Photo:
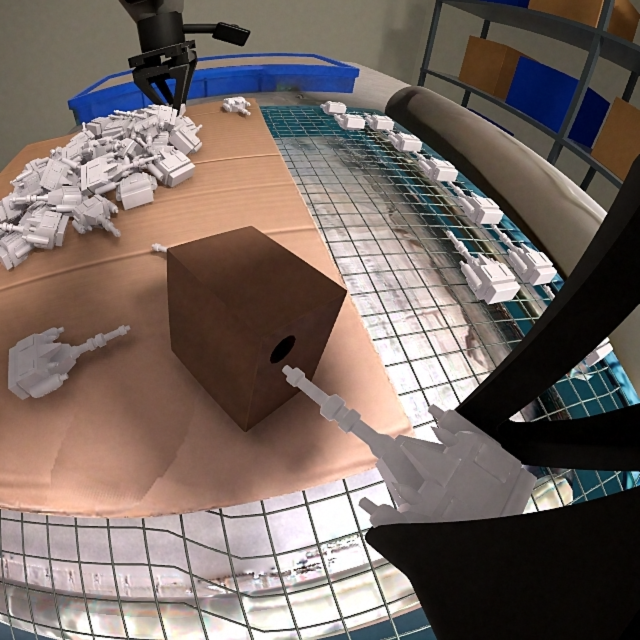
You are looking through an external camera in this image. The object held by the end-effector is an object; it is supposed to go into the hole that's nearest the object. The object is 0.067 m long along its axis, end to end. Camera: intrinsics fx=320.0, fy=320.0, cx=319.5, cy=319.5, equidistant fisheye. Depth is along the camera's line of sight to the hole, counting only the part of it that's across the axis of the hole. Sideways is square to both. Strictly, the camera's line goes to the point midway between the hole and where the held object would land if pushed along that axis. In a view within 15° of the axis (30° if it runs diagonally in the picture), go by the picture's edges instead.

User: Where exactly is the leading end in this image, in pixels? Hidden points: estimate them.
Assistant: [284, 368]
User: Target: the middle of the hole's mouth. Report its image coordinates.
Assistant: [283, 349]
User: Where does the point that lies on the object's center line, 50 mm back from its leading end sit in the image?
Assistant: [443, 491]
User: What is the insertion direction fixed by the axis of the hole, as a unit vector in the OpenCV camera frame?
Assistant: [-0.74, -0.57, 0.36]
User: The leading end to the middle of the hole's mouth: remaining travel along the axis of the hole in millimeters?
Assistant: 6 mm
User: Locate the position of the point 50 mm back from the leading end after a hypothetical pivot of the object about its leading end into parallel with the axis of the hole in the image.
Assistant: [440, 495]
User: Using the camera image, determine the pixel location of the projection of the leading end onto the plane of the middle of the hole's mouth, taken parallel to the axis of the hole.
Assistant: [268, 353]
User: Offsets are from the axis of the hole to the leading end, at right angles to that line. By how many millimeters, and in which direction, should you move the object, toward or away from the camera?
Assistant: 6 mm away from the camera
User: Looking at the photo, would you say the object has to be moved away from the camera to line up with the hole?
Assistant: Yes
